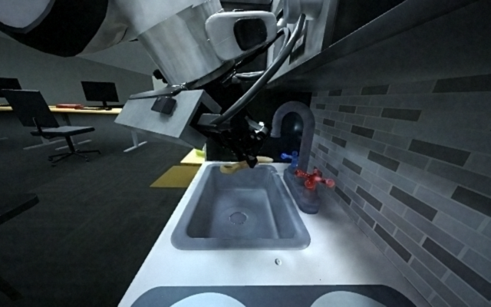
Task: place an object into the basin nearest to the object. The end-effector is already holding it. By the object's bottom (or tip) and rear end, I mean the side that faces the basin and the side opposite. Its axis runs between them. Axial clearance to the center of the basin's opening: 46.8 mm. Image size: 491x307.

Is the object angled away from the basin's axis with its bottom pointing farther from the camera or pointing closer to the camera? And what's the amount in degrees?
closer, 6.8°
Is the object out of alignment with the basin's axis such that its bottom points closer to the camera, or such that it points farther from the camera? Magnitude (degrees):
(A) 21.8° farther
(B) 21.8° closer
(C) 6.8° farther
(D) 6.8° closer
D
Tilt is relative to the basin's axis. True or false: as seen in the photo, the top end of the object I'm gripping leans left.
False
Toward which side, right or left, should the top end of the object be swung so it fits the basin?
left
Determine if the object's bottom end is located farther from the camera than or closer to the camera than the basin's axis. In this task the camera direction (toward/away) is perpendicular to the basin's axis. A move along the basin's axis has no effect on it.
farther
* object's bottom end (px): [250, 164]
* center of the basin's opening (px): [241, 189]
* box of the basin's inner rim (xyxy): [180, 165, 301, 238]
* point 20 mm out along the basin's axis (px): [241, 180]
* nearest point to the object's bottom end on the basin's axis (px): [242, 168]
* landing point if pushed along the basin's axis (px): [249, 184]
